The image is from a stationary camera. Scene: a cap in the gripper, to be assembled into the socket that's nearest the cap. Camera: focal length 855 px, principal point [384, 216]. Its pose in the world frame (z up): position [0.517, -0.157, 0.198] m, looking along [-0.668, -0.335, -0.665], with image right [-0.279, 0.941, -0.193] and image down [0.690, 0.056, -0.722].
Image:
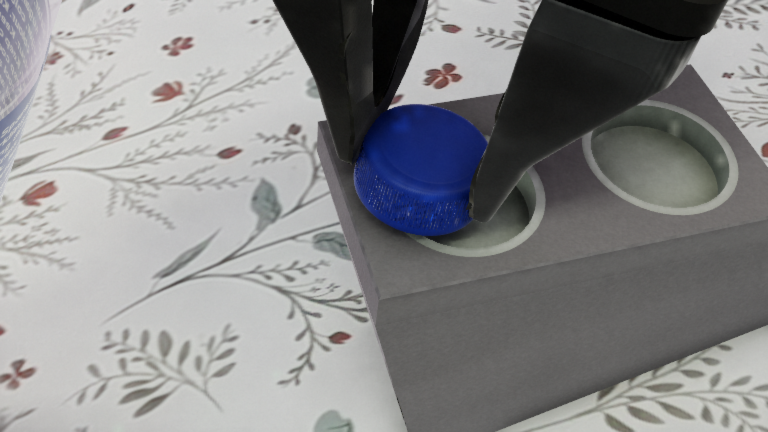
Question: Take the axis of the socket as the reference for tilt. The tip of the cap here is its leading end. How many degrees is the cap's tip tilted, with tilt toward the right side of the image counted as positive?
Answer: -6°

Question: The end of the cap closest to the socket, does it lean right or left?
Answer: It leans left.

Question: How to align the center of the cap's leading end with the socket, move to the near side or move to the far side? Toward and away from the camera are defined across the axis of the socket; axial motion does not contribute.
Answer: far side

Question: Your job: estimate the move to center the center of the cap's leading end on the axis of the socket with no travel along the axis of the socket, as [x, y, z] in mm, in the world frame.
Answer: [-4.7, 9.6, -2.7]

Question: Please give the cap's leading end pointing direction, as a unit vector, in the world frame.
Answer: [0.00, -0.38, -0.92]

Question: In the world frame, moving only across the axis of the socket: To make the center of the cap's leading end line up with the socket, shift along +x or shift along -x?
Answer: -x

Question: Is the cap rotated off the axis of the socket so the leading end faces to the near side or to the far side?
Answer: near side

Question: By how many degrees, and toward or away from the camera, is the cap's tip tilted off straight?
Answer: 3 degrees, toward the camera.
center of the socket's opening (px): [463, 189]
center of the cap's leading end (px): [418, 184]
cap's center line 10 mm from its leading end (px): [428, 154]
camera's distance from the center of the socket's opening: 20.1 cm
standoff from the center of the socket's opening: 2.7 mm
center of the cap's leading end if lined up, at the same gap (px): [464, 181]
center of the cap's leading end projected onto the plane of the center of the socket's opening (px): [417, 192]
